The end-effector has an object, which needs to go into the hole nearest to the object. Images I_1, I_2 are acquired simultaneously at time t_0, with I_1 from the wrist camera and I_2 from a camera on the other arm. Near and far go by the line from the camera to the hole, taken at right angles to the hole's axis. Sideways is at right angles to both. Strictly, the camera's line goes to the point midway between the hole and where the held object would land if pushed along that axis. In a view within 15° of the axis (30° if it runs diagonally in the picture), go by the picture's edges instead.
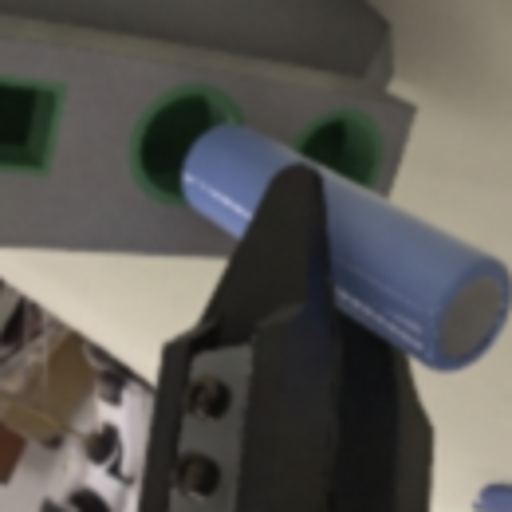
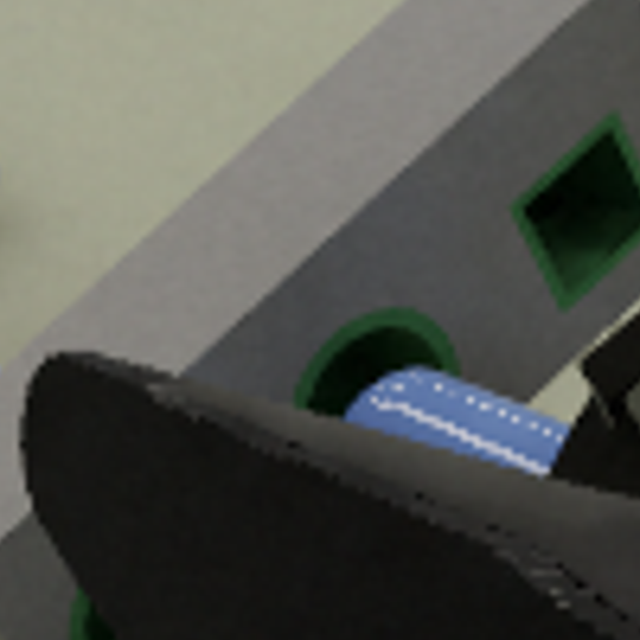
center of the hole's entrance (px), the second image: (374, 410)
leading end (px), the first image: (221, 168)
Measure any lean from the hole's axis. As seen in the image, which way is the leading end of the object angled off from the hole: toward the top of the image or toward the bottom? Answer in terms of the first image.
bottom
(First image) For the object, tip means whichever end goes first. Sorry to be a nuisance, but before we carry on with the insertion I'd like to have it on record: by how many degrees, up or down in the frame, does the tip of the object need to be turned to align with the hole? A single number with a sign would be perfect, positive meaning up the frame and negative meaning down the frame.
+5°
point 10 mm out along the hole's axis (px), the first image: (211, 164)
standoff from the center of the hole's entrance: 6.8 mm
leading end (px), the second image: (391, 439)
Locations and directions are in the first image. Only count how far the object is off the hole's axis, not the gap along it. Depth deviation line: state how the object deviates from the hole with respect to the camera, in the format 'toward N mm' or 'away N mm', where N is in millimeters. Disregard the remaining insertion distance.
away 4.4 mm
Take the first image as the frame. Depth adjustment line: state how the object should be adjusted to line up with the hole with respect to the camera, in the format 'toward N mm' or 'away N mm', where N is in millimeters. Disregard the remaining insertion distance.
toward 4.4 mm
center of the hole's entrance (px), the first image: (189, 146)
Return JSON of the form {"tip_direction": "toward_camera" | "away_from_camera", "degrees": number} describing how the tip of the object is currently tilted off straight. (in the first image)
{"tip_direction": "toward_camera", "degrees": 3}
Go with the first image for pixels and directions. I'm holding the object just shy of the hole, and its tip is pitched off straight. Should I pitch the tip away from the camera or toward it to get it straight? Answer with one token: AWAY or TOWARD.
AWAY
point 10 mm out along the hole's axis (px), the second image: (446, 431)
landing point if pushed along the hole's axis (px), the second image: (343, 424)
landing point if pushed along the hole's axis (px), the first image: (205, 156)
